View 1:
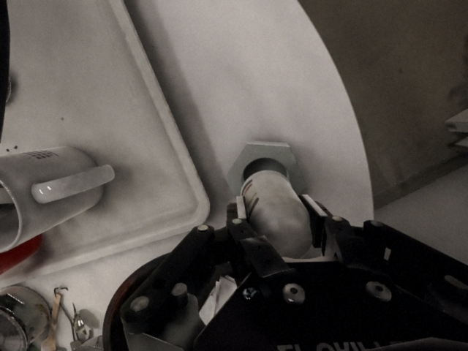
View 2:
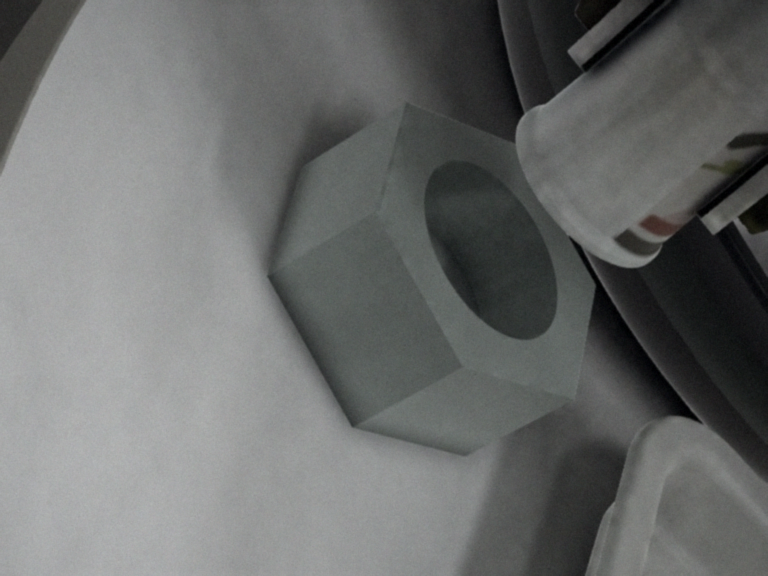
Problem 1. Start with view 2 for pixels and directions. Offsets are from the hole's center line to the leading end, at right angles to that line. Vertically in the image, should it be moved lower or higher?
Lower
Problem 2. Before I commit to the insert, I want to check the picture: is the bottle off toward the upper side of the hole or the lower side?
It's off toward the upper side in the picture.
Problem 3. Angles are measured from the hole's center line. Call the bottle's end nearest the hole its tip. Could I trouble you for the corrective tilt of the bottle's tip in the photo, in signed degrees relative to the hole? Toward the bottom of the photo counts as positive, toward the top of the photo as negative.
-9°
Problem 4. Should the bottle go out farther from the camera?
No
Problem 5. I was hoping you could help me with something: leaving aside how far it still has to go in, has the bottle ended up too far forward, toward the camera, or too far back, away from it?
back
